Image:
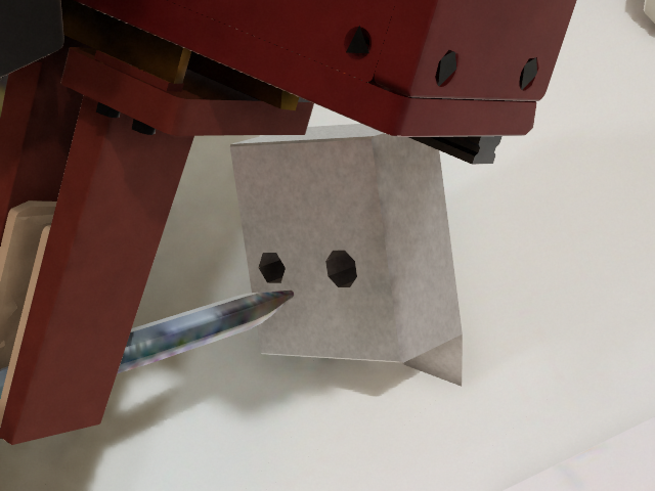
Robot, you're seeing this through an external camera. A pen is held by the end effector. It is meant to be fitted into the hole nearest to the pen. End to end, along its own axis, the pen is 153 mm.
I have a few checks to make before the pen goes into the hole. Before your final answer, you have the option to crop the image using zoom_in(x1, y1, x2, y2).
zoom_in(200, 210, 370, 380)
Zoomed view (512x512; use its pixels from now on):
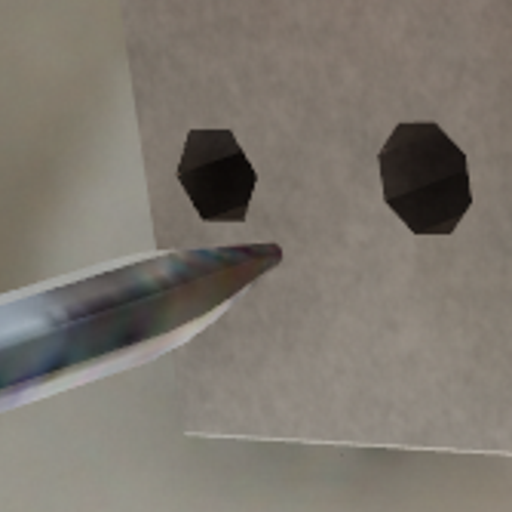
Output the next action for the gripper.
Shift the pen 1.2 mm up in the image and 4.2 mm towards the camera. Then slide it straight in.
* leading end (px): (277, 251)
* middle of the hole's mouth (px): (424, 178)
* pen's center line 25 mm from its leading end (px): (58, 337)
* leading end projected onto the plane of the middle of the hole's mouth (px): (391, 207)
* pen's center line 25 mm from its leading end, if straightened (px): (57, 337)
